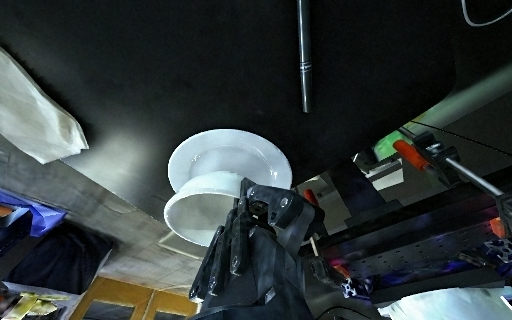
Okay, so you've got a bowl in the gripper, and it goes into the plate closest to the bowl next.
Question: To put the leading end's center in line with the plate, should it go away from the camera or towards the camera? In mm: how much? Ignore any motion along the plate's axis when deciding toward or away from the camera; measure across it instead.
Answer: Hard to tell from this view: probably between 11.0 mm towards and 1.0 mm towards. A closer look or another angle would help.
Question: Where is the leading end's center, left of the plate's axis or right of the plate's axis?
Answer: left
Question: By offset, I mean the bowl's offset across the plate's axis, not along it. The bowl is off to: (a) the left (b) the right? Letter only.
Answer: a
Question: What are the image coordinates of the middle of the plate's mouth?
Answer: [231, 184]
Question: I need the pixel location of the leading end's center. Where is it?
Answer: [226, 187]
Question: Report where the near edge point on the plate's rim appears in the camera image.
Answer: [239, 134]
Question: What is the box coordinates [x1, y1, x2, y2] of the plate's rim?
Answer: [172, 134, 288, 216]
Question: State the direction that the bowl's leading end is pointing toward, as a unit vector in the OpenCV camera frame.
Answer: [0.02, -0.62, 0.79]
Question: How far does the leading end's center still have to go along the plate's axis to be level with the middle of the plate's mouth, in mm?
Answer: 5.9 mm
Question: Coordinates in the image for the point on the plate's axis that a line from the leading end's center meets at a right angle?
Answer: [231, 187]
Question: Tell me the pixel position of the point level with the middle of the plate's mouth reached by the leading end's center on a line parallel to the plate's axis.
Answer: [227, 184]
